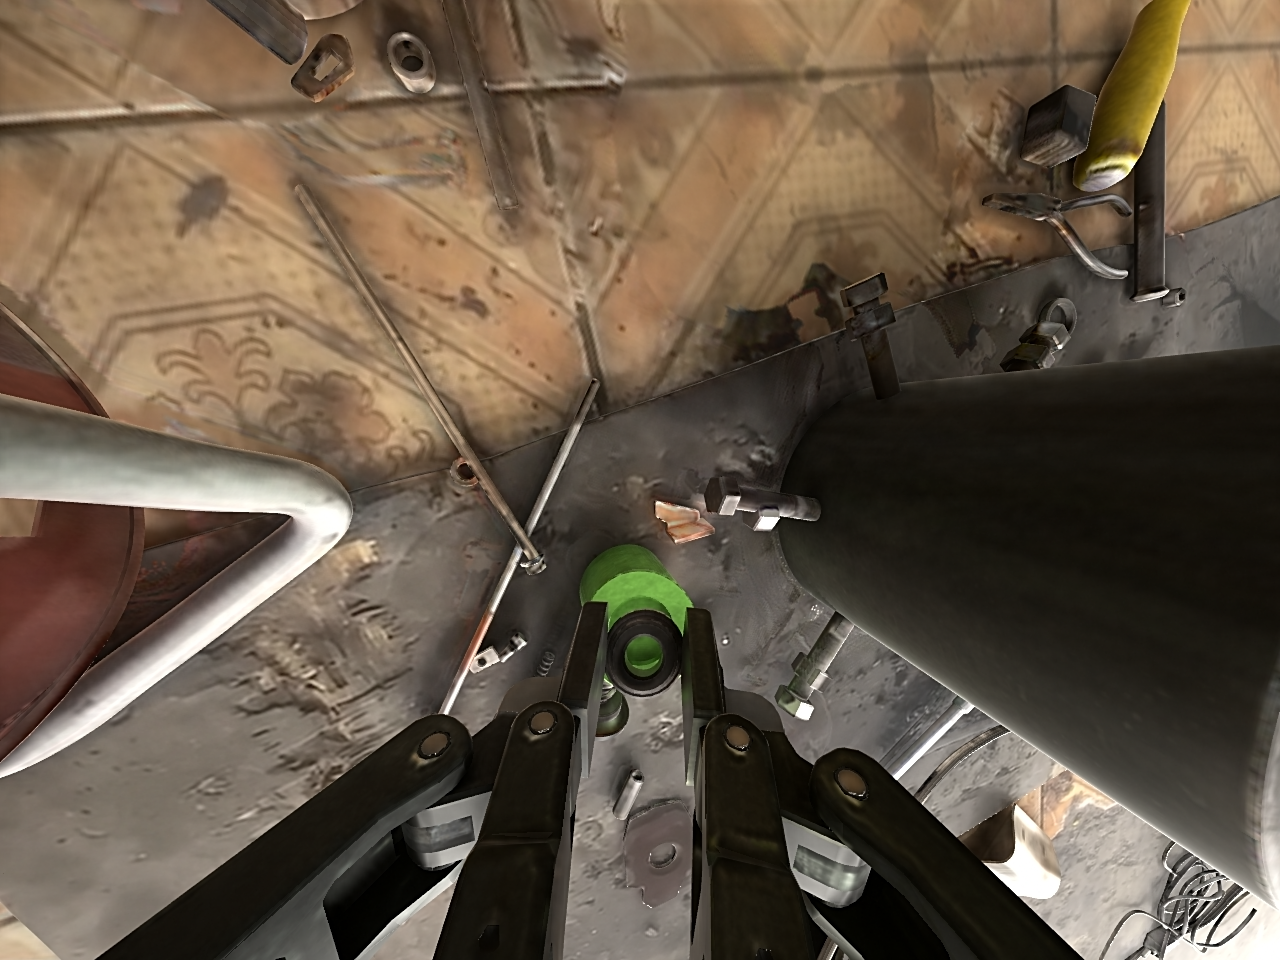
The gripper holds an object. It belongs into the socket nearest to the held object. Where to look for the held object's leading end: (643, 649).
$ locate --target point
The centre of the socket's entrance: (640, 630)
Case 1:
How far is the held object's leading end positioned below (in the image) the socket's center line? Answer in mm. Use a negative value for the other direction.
0
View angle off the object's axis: 10.0°
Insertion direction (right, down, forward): [0.02, 0.17, 0.98]
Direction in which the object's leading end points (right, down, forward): [0.02, 0.23, 0.97]
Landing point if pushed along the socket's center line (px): (644, 630)
